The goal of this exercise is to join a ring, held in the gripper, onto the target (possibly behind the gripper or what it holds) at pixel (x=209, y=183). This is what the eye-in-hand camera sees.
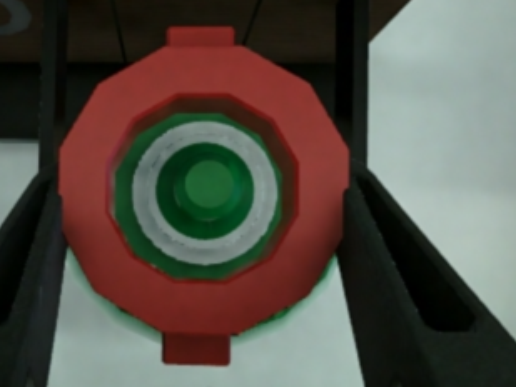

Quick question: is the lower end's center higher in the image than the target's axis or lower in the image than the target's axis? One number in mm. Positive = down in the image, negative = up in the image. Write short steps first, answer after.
Lower end at (197, 195), target at (209, 183)
Gap along the axis ≈ 27.0 mm
Pushed straight on, it lands at (191, 205)
Its miss has a component of 21.8 px down in the image
Scale that way ≈ 3.4 px/mm
Offset = 21.8 / 3.4 = 6.4 mm
Answer: 6.4
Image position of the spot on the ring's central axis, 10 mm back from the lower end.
(200, 190)
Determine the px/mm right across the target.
3.4
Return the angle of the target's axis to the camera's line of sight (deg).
9°
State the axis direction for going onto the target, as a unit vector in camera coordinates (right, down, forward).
[0.06, 0.04, 1.00]
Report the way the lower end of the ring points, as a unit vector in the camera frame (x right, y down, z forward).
[0.06, 0.05, 1.00]
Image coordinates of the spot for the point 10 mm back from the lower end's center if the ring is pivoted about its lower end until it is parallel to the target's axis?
(199, 190)
